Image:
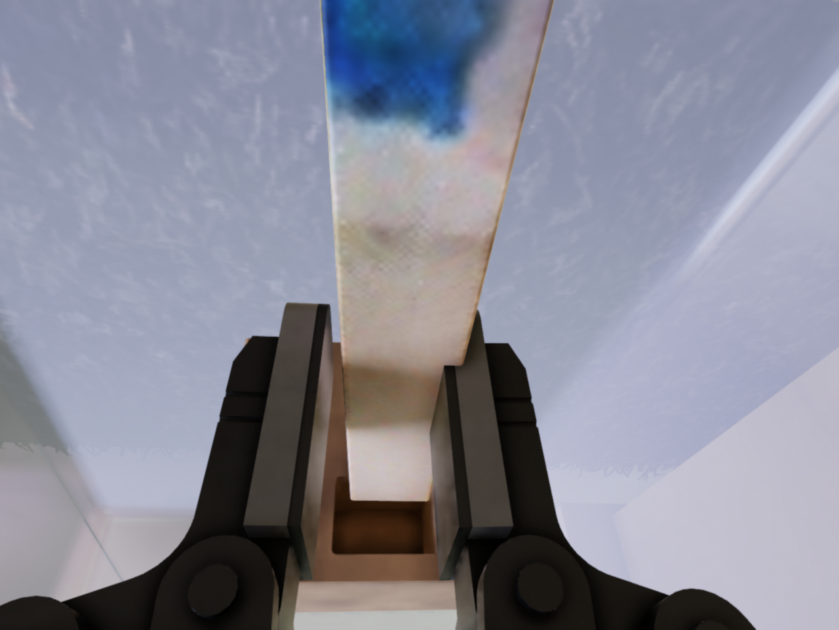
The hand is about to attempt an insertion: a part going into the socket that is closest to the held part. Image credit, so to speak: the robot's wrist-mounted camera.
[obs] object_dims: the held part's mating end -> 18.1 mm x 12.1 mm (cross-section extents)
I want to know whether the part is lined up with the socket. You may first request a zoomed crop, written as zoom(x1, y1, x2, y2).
zoom(250, 320, 550, 620)
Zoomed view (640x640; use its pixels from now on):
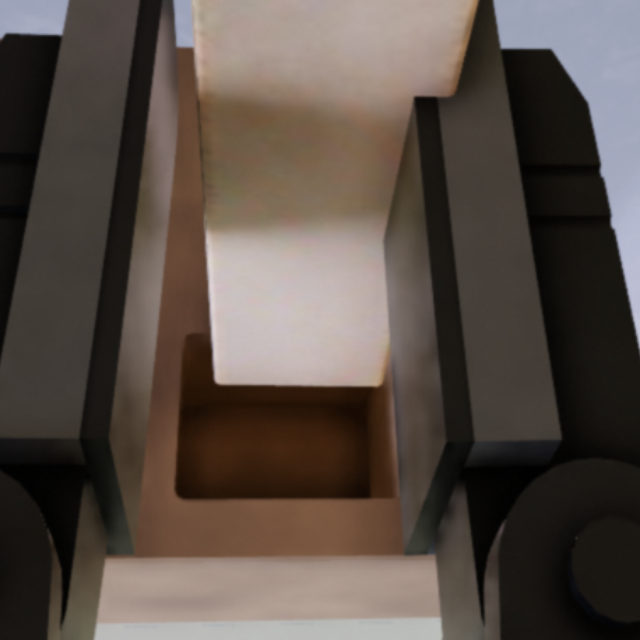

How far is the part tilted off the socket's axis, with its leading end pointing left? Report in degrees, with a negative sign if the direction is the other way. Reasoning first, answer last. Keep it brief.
Leading end at (299, 333)
50 mm back along its center line: (325, 74)
If it were straight, that would be at (362, 63)
The difference has a component of 33.0 px left
At about 12.99 px/mm, that's 33.0 / 12.99 = 2.5 mm
Its back end leans asin(2.5 / 50) = 3° that way, so its leading end points right
Final answer: -3

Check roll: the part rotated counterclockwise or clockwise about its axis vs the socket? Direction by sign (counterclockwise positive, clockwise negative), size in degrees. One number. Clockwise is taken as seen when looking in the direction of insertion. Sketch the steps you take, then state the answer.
Across its leading end, its midline runs from (217, 332) to (381, 335)
Matched to the socket, that would run from (217, 334) to (381, 332)
So it's rolled about 2° clockwise
Final answer: -2

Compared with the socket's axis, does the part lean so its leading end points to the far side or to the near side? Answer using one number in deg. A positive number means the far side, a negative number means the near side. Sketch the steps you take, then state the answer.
Leading end at (299, 333)
50 mm back along its center line: (325, 74)
If it were straight, that would be at (362, 63)
The difference has a component of 18.4 px to the near side
At about 10.44 px/mm, that's 18.4 / 10.44 = 1.8 mm
Its back end leans asin(1.8 / 50) = 2° that way, so its leading end points to the far side
Final answer: 2

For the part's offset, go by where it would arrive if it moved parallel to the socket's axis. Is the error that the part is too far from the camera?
Yes

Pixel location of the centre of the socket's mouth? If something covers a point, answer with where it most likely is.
(290, 412)

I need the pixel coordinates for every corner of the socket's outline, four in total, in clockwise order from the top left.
(183, 332), (393, 335), (404, 498), (174, 499)

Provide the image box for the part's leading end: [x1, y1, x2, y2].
[213, 280, 382, 389]

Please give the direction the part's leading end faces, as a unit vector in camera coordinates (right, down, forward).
[-0.08, 0.62, 0.78]

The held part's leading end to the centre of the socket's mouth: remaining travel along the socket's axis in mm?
2.0 mm

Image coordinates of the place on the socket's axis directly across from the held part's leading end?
(291, 405)

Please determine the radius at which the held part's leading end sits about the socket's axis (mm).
8.0
